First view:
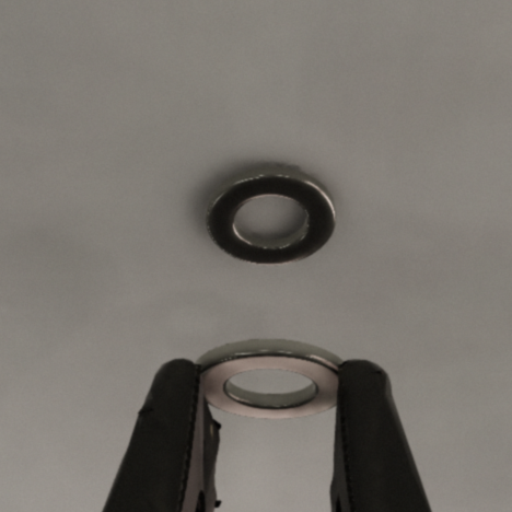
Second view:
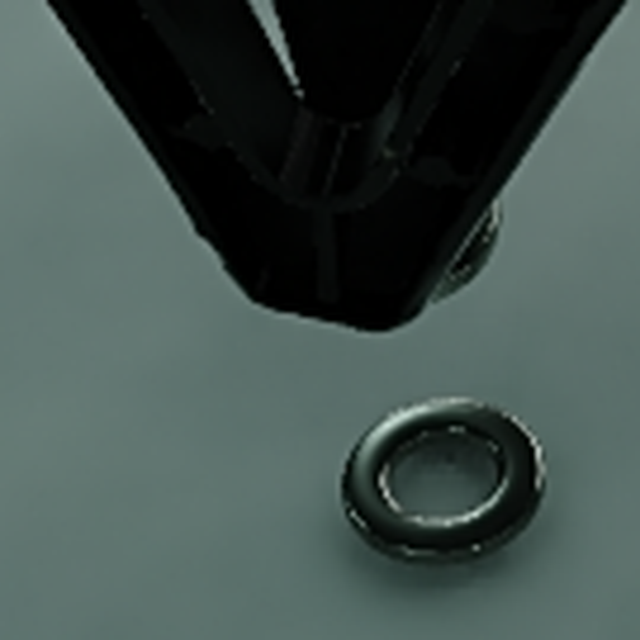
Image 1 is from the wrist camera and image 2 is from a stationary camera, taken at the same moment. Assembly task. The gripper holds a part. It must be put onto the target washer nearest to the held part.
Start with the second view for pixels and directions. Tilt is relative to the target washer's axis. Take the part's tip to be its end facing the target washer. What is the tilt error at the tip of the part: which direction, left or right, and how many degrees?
Left, 7.5°

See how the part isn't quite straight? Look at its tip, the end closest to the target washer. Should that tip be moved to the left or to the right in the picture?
Right

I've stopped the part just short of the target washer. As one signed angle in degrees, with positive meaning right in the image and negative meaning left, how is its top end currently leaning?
7.5°

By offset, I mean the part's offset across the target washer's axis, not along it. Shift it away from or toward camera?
Toward

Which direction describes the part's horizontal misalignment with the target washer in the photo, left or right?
Left

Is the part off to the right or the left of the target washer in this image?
The left

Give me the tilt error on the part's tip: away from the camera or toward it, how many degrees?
Away from the camera, 4.3°
